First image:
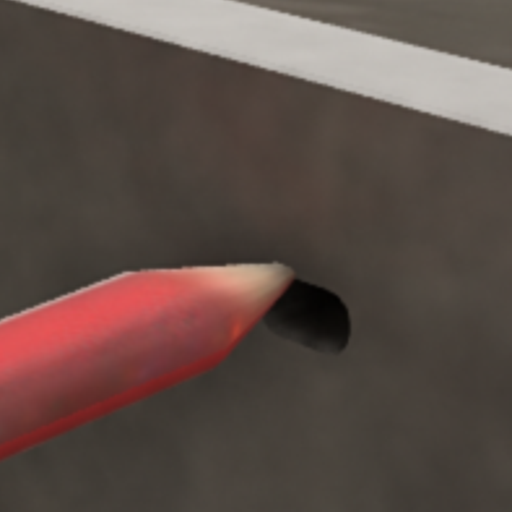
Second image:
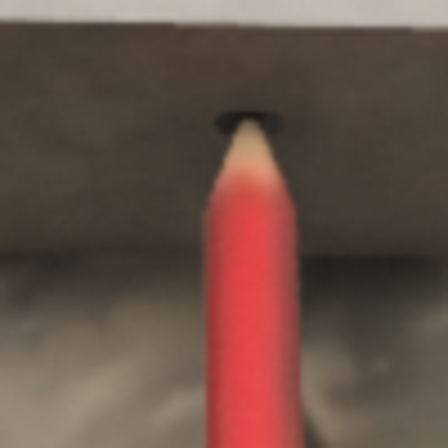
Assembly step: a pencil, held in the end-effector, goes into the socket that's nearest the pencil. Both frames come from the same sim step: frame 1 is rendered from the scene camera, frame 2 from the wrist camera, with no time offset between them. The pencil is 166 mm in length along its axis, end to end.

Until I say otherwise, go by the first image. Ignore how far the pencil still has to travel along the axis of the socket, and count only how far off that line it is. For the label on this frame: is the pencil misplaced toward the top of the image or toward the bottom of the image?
Top

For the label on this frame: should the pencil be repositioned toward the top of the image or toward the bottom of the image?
Bottom

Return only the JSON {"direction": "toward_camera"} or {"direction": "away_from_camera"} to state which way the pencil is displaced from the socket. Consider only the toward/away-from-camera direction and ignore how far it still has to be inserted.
{"direction": "toward_camera"}

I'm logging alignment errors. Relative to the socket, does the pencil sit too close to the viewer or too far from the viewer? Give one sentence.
It sits too close to the viewer.

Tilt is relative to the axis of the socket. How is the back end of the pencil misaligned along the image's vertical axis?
Tilted down

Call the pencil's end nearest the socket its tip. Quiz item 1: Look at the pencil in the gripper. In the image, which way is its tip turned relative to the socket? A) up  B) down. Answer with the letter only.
A
